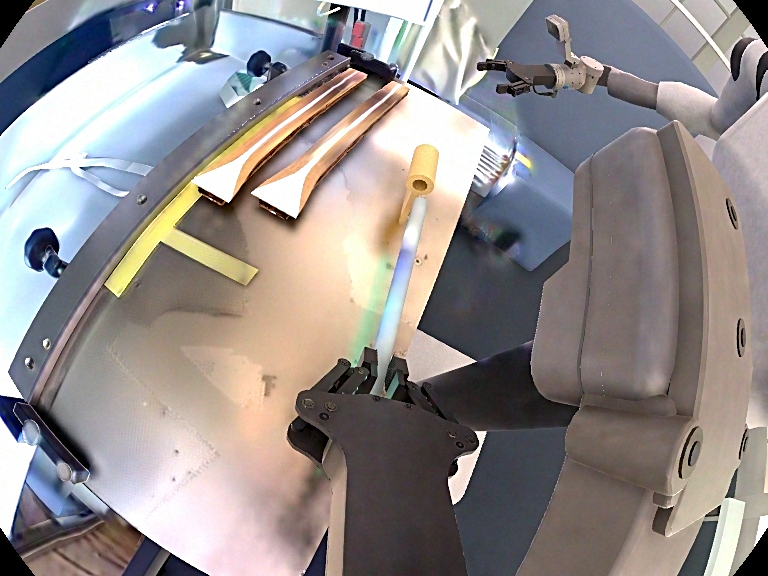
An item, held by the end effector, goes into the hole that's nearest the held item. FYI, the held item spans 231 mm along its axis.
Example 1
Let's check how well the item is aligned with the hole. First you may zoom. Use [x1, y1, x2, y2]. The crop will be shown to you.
[380, 170, 480, 270]
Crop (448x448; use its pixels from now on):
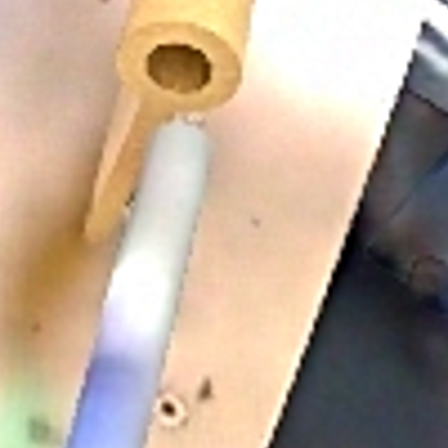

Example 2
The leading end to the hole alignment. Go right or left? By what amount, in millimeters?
left, 3.5 mm

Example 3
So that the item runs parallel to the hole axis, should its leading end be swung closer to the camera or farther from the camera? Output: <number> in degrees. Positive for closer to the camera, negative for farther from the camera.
-1

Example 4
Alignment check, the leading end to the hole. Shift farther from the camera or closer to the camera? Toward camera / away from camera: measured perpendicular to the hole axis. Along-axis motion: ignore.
closer

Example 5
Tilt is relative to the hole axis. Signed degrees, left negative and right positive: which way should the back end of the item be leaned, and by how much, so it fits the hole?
+2°

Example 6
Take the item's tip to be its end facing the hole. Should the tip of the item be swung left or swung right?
It should be swung left.

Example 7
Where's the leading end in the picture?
x=181, y=145

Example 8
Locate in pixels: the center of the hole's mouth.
x=179, y=68

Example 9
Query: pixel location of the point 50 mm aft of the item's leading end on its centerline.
x=131, y=347

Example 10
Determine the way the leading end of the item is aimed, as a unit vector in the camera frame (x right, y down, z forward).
[0.24, -0.86, 0.45]

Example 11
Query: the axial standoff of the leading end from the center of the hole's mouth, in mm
11.9 mm

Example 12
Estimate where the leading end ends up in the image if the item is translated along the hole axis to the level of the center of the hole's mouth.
x=189, y=104
